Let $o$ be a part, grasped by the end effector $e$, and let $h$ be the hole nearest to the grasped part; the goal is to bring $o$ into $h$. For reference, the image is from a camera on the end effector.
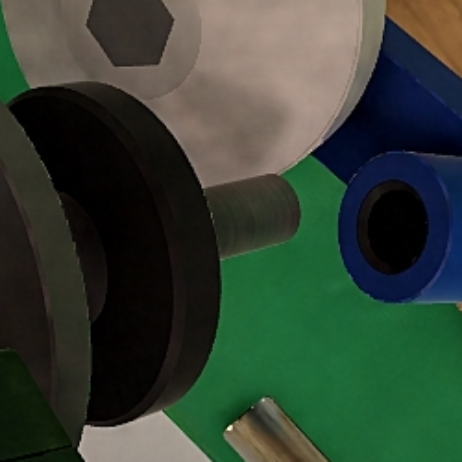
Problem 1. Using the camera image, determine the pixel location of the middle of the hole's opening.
(391, 226)
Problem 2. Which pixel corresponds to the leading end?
(279, 207)
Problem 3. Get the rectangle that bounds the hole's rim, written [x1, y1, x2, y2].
[362, 187, 422, 265]
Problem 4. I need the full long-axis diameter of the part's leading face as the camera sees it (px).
71
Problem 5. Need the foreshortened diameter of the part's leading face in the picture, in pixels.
50
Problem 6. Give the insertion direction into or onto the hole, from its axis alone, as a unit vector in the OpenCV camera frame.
[0.74, -0.01, 0.68]
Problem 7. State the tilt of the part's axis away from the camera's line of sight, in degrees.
45
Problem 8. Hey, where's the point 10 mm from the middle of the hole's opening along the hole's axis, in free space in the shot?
(330, 225)
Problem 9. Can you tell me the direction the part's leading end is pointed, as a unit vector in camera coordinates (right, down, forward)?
[0.72, -0.19, 0.67]
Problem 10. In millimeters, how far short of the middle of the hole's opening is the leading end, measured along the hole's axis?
8 mm
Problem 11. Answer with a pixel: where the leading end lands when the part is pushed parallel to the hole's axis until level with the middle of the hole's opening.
(325, 208)
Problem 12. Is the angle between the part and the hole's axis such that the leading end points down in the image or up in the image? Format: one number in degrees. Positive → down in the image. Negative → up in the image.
-11
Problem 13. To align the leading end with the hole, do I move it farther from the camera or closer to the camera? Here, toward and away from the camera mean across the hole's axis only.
closer
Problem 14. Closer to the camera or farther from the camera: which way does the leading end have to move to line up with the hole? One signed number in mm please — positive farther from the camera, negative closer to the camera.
-10
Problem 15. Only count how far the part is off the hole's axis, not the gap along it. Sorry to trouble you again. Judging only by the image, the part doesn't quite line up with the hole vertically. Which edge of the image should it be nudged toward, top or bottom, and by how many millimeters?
Bottom, 2 mm
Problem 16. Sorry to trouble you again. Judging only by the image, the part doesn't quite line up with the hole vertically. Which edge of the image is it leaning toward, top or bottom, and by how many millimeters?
Top, 2 mm
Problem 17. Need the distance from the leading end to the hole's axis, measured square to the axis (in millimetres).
10
